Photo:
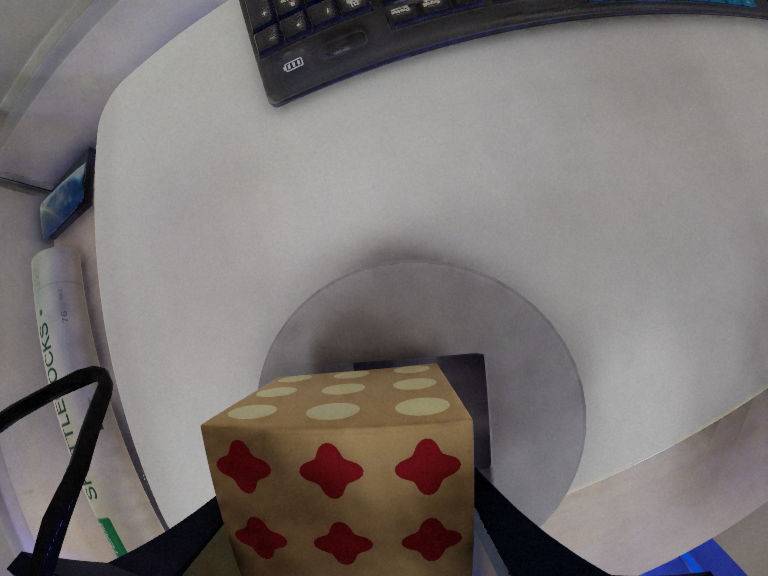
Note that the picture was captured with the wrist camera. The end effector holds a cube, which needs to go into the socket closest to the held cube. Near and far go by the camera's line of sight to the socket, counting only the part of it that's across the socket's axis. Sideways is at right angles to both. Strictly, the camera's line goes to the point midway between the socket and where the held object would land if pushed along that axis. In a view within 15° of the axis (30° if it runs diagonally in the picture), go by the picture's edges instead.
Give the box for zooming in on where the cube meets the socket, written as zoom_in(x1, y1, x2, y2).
zoom_in(160, 116, 620, 576)
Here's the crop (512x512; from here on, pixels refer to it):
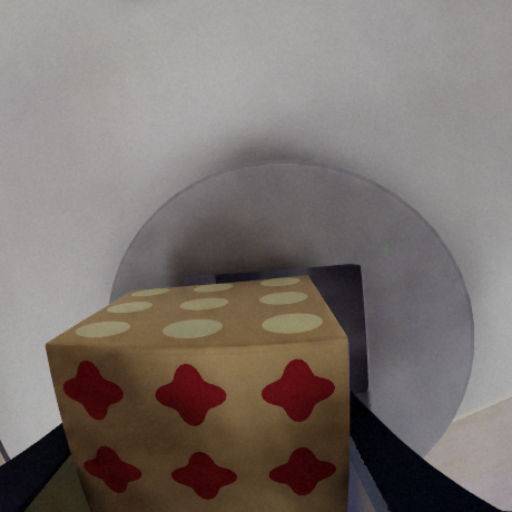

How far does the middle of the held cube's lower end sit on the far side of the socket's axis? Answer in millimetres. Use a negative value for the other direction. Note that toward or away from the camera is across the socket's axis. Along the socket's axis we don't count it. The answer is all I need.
8.9

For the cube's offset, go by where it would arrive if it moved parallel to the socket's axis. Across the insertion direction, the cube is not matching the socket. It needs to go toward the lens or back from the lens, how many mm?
Toward the lens, 8.9 mm.

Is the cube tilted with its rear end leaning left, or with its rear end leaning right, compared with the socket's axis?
right

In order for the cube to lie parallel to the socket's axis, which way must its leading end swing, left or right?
right

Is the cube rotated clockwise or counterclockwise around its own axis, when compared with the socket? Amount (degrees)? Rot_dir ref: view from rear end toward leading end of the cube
clockwise, 0.9 degrees

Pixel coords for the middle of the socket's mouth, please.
(277, 359)

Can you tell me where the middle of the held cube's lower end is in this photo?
(227, 366)

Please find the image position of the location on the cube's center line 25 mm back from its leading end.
(219, 402)

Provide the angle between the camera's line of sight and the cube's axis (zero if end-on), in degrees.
24.1 degrees

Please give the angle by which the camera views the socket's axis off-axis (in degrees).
22.7 degrees

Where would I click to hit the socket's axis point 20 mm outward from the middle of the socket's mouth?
(264, 383)

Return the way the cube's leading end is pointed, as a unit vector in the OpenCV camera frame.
[0.03, 0.03, 1.00]

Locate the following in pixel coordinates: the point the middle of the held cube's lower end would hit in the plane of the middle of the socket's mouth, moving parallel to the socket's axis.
(233, 359)
